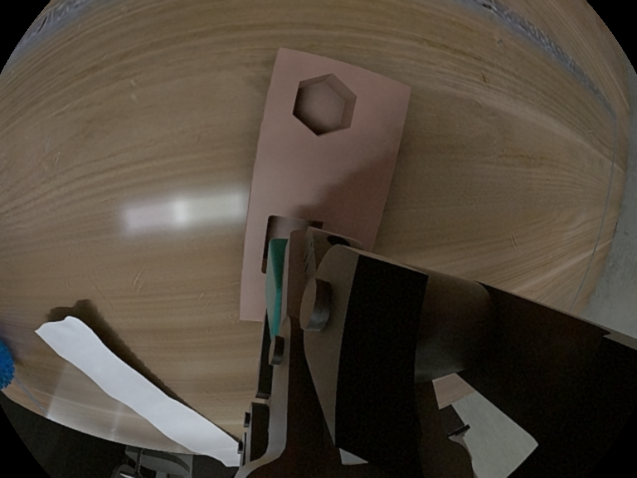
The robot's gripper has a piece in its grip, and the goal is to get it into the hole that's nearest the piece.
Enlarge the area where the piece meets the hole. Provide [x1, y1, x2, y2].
[230, 200, 370, 340]
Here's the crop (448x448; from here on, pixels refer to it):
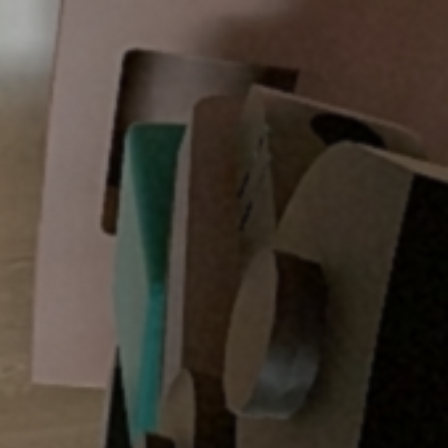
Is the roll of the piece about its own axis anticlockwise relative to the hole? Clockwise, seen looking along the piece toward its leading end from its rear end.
Yes
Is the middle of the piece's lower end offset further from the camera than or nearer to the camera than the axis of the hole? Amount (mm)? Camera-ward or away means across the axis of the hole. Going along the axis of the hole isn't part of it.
0.1 mm further
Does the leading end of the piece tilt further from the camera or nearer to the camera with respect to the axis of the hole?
Nearer
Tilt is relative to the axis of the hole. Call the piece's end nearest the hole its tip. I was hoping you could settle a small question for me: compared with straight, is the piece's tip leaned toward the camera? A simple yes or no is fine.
Yes
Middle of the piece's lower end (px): [230, 213]
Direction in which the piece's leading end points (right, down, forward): [-0.24, -0.55, 0.80]
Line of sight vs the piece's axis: 41.7°
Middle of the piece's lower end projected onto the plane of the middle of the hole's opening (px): [212, 157]
